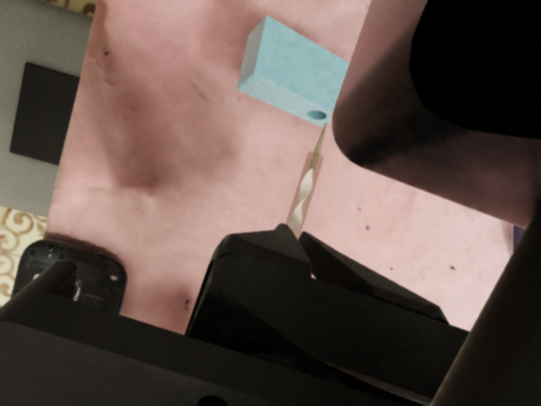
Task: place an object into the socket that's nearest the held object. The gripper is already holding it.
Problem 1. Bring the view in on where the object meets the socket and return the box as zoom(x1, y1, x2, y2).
zoom(290, 100, 390, 200)
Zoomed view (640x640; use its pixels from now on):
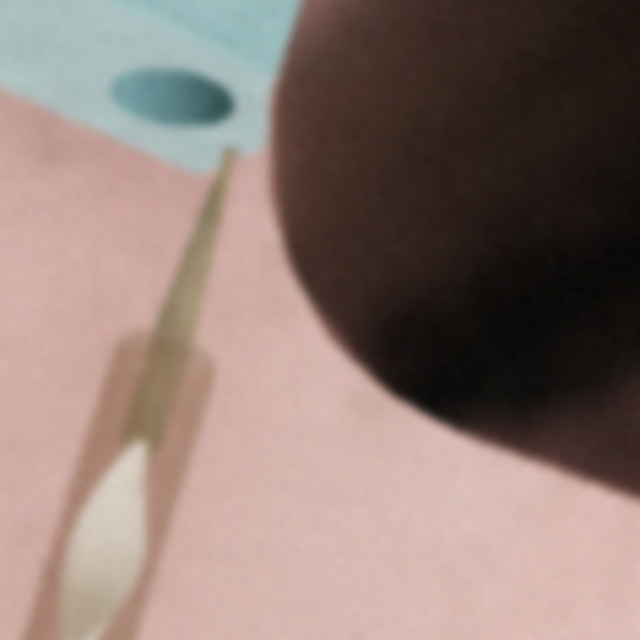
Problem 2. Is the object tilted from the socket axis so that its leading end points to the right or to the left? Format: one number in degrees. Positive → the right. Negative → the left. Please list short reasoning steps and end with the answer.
Leading end at (232, 148)
30 mm back along its center line: (116, 519)
If it were straight, that would be at (165, 538)
The difference has a component of 52.1 px to the left
At about 14.24 px/mm, that's 52.1 / 14.24 = 3.7 mm
Its tail end leans asin(3.7 / 30) = 7° that way, so its leading end points to the right
Answer: 7
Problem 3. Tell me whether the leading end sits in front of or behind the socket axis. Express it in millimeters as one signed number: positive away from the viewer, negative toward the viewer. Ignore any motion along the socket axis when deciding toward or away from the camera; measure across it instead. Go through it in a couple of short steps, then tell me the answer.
Leading end at (232, 148), socket at (172, 98)
Gap along the axis ≈ 4.2 mm
Pushed straight in, it lands at (241, 95)
Its miss has a component of 13.4 px toward the viewer
Scale that way ≈ 6.1 px/mm
Offset = 13.4 / 6.1 = 2.2 mm
Answer: -2.2
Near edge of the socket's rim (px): (176, 69)
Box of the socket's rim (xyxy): [109, 68, 235, 127]
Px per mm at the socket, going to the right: 13.4
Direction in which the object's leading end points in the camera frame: [0.31, -0.92, 0.23]
